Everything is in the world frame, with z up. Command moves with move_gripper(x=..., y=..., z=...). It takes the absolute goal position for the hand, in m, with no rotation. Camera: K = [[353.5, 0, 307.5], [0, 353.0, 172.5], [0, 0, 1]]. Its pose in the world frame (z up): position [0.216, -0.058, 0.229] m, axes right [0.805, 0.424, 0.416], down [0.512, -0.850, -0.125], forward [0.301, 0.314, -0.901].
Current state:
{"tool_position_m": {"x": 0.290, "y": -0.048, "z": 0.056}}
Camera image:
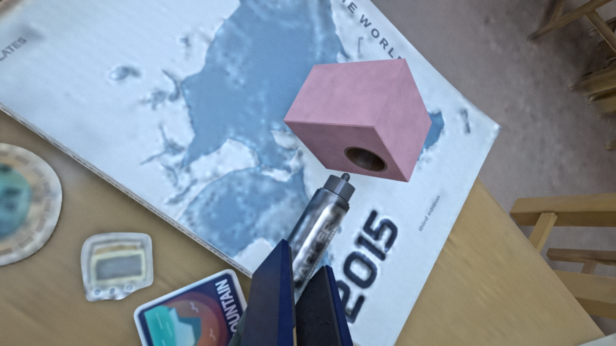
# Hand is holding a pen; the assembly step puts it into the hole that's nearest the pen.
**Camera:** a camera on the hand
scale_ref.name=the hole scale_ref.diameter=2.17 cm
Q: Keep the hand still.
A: move_gripper(x=0.290, y=-0.048, z=0.056)
